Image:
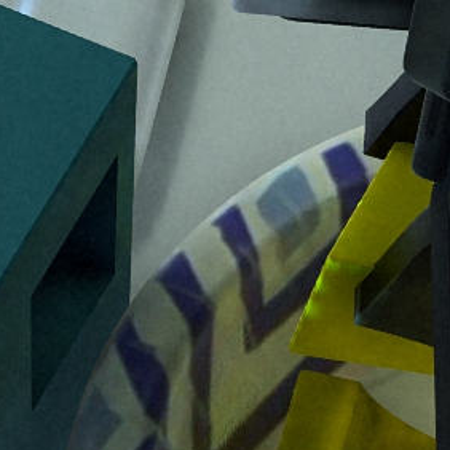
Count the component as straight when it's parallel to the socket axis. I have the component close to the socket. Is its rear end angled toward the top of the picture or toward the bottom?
Bottom
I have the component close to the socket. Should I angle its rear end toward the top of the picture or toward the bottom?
Top
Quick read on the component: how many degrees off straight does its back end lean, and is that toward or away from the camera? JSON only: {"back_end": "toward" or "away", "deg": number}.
{"back_end": "away", "deg": 8}
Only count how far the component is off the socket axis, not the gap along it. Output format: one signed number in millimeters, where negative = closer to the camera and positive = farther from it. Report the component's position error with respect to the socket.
7.0
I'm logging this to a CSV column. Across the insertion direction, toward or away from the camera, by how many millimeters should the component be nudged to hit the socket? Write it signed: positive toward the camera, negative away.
7.0
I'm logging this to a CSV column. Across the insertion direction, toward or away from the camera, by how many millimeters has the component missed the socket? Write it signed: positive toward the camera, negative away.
-7.0
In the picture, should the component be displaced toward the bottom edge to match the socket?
Yes
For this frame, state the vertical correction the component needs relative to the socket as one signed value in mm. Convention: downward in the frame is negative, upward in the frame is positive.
-20.8 mm
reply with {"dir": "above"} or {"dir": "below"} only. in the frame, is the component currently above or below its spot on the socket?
{"dir": "above"}
